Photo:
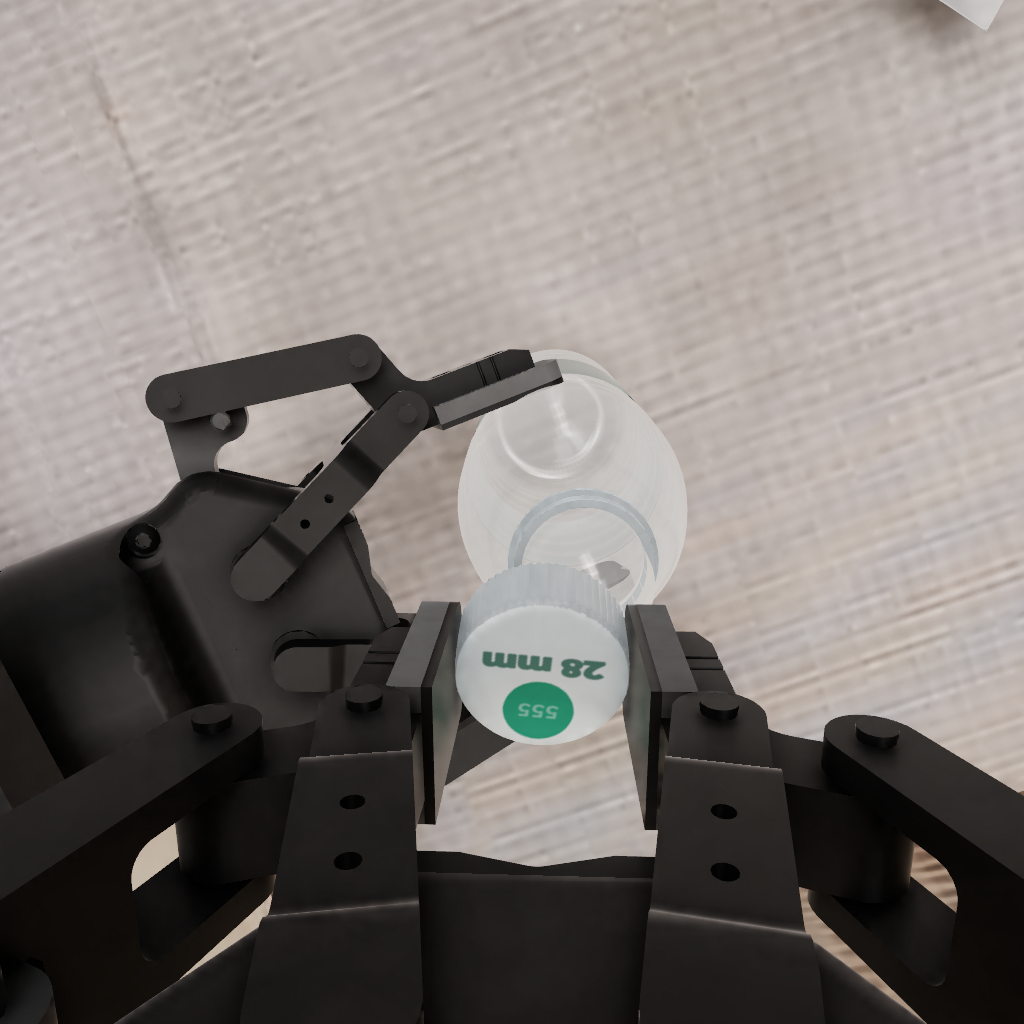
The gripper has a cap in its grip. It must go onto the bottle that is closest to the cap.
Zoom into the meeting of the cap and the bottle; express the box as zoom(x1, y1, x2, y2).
zoom(300, 460, 680, 840)
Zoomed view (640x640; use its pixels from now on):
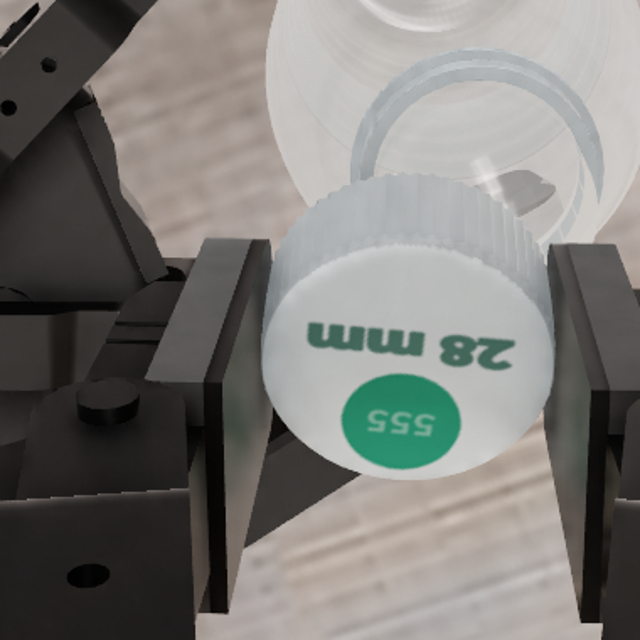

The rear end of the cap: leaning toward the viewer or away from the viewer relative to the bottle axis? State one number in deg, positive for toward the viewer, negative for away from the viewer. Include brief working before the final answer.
Leading end at (408, 294)
10 mm back along its center line: (408, 348)
If it were straight, that would be at (410, 330)
The difference has a component of 18.4 px away from the viewer
At about 9.05 px/mm, that's 18.4 / 9.05 = 2.0 mm
Its rear end leans asin(2.0 / 10) = 12° that way, so its leading end points toward the viewer
Final answer: -12

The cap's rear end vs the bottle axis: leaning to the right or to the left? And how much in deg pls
Left, 3°

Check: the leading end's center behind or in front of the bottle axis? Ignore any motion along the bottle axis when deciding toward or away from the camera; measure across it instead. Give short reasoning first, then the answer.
Leading end at (408, 294), bottle at (485, 215)
Gap along the axis ≈ 10.9 mm
Pushed straight on, it lands at (406, 259)
Its miss has a component of 34.7 px away from the viewer
Scale that way ≈ 8.16 px/mm
Offset = 34.7 / 8.16 = 4.3 mm
Final answer: Behind

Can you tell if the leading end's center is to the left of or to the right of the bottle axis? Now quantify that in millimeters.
Left, 9.7 mm

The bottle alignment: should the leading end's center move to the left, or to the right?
Right

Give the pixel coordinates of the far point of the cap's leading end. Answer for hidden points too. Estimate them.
(425, 408)

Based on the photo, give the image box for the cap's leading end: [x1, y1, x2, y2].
[268, 171, 550, 408]

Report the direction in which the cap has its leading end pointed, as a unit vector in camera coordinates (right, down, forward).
[0.04, -0.43, 0.90]

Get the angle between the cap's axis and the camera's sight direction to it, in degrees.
34°

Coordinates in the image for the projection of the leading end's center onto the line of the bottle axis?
(492, 247)
